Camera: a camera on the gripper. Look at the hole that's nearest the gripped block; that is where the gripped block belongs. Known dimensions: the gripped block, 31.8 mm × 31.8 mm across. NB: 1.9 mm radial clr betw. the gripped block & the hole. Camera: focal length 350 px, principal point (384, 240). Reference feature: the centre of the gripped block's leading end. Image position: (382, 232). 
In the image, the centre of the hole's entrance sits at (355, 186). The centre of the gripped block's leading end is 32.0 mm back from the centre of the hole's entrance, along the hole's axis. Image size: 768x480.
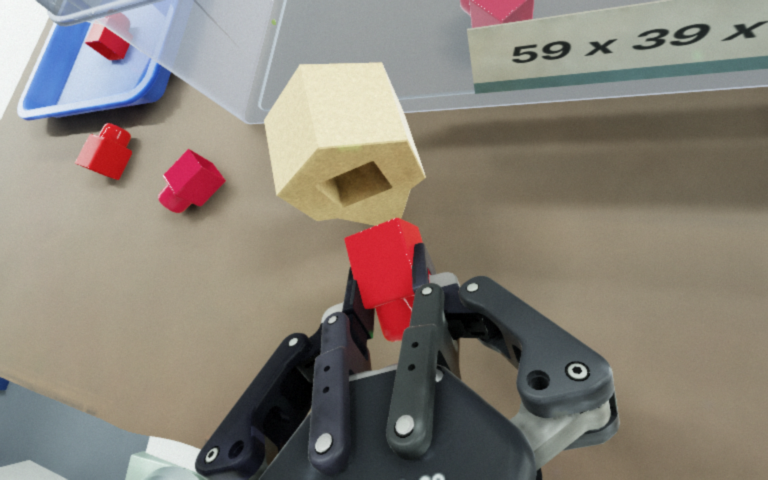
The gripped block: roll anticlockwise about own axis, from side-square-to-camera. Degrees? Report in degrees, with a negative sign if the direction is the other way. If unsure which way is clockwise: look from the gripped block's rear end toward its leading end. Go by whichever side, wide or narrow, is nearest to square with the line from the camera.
21
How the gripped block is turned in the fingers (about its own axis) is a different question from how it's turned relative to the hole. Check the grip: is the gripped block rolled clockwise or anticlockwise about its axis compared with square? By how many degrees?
anticlockwise, 7 degrees
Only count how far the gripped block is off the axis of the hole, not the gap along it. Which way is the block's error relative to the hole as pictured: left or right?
Right
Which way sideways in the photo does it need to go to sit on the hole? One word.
left
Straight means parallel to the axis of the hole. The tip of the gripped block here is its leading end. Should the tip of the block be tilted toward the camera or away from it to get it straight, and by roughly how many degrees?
Away from the camera, 7°
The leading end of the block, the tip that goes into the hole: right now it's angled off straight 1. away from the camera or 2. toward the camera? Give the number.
2
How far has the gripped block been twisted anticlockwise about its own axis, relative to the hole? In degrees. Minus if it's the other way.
8
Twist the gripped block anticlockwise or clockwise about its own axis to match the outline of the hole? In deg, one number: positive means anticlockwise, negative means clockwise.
-8
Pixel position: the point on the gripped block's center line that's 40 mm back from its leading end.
(402, 304)
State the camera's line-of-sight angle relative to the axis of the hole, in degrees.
60 degrees
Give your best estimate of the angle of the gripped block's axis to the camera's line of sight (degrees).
75 degrees
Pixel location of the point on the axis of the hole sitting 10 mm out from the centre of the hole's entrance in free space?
(359, 201)
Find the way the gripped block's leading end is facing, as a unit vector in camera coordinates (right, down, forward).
[-0.25, -0.94, 0.24]
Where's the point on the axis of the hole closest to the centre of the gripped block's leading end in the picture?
(368, 236)
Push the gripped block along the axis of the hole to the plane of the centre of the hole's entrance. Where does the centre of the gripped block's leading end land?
(368, 182)
